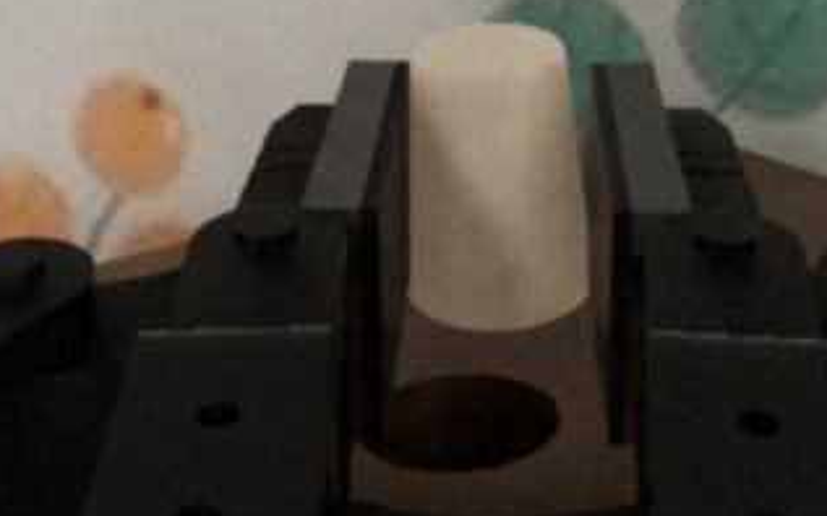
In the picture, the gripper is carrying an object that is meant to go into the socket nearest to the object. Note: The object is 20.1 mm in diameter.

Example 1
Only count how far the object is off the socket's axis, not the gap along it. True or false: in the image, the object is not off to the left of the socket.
True

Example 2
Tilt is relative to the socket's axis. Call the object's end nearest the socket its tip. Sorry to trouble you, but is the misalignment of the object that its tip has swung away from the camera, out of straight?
Yes
